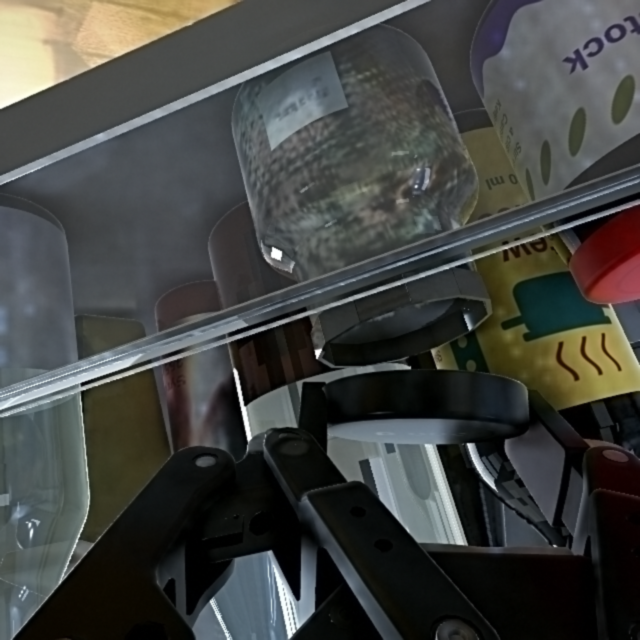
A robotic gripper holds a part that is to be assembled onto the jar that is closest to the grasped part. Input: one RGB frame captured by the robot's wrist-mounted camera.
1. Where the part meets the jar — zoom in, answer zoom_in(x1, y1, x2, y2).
zoom_in(210, 240, 590, 620)
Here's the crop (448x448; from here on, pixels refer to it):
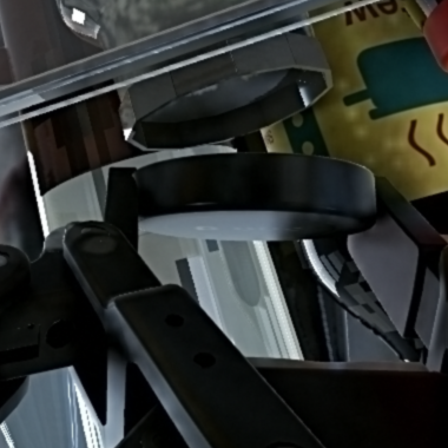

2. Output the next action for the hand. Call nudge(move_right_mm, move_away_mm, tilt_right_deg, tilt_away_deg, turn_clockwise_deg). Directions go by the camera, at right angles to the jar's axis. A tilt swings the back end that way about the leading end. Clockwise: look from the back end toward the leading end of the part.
nudge(0.4, -7.9, 15, 2, 0)
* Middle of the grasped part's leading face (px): [248, 179]
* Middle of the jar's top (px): [229, 114]
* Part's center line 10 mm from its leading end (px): [249, 220]
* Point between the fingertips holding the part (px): [240, 200]
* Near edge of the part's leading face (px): [240, 151]
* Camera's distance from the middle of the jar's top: 16.1 cm
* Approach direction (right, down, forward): [-0.23, -0.91, 0.34]
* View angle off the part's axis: 79°
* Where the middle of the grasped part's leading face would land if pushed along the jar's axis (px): [230, 122]
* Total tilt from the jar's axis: 15°
